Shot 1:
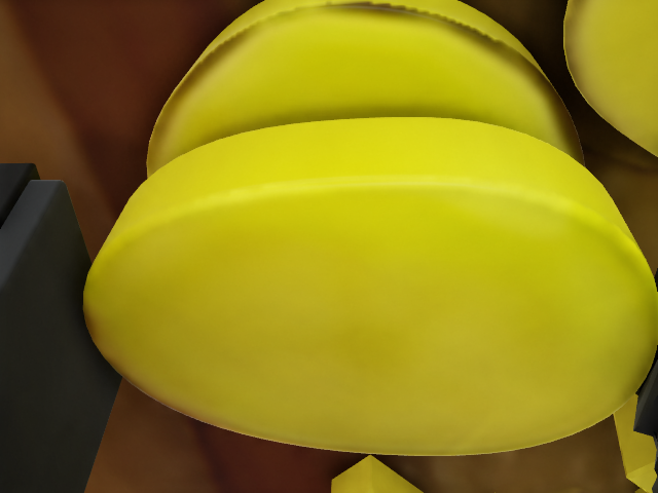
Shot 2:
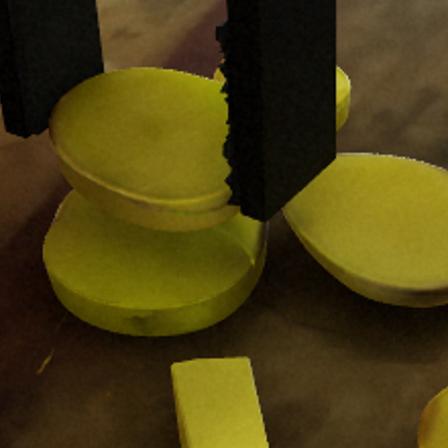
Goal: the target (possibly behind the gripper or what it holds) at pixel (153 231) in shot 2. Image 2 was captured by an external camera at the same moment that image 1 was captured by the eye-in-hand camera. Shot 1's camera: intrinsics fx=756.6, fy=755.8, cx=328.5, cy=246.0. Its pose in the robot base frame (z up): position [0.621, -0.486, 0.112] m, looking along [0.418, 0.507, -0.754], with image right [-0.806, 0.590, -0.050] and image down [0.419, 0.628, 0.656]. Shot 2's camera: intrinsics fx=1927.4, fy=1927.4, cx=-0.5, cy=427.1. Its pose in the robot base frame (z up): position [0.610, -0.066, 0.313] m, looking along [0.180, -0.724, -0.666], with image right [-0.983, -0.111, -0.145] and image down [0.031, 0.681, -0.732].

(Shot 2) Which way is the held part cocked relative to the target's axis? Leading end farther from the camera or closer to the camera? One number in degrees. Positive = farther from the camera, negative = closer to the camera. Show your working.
If it were straight, the held part would be seen about 55° from end-on
It's seen about 52° from end-on
Its rear end leans 55 - 52 = 3° closer to the camera, so its leading end points farther from the camera
Final answer: 3
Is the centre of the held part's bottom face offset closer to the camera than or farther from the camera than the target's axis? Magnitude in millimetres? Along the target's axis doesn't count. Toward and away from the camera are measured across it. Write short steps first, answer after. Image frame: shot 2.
Shot 2: leading end at (161, 164), target at (153, 231)
Shot 1: leading end at (371, 269), target at (371, 214)
Let g be the gap along the axis, d the offset away from shot 2's camera, and s the offset to the right in shot 2
s ≈ 3.5 mm
In shot 2 it looks 15.3 mm out along the axis: 0.8 g + 0.6 d = 15.3
In shot 1 it looks 6.0 mm out along the axis: 0.62 g - 0.59 d - 0.52 s = 6.0
Solving: g = 16.3 mm, d = 3.8 mm
Final answer: 3.8 mm farther
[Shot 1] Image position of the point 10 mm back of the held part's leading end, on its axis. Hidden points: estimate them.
(371, 342)
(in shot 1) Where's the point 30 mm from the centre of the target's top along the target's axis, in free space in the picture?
(368, 402)
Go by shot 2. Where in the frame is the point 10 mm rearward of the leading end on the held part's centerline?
(155, 130)
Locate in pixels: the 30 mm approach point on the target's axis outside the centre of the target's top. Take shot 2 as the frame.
(141, 126)
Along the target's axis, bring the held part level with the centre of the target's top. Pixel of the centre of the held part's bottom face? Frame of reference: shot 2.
(167, 219)
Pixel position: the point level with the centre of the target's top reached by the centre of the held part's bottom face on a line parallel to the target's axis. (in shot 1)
(372, 181)
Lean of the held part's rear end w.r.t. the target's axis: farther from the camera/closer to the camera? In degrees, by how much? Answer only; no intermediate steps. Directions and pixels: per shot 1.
4 degrees farther
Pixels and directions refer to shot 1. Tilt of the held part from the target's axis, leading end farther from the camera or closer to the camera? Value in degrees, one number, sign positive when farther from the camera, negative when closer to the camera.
-4
